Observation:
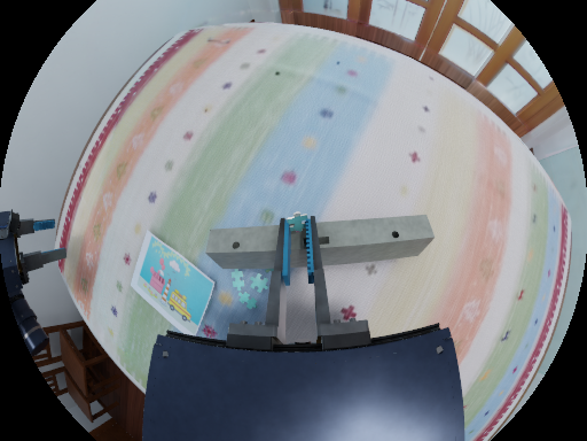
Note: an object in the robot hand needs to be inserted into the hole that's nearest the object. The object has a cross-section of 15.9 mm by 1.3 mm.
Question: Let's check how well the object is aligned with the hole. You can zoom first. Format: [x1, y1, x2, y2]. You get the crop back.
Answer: [230, 170, 350, 290]
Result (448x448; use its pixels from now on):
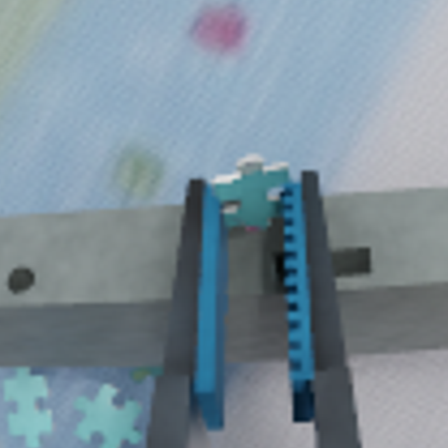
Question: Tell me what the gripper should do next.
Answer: Tilt the object's rear end 4° away from the camera, pivoting on its leading end. Twist it 12° clockwise, as seen from its rear end. Move the object 13.4 mm right and 8.8 mm towards the camera. Then guide it straight in.
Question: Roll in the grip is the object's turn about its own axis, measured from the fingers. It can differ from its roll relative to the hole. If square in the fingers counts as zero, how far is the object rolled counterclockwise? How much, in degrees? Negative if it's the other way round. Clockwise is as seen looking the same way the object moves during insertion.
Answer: +12
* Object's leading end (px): [258, 228]
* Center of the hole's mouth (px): [322, 264]
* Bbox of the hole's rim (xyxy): [273, 247, 372, 281]
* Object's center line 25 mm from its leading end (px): [249, 170]
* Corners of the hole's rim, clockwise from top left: [273, 253], [369, 247], [372, 274], [274, 281]
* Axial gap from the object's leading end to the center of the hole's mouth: 3.6 mm
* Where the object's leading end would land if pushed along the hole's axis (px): [259, 236]
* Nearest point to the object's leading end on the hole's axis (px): [322, 256]
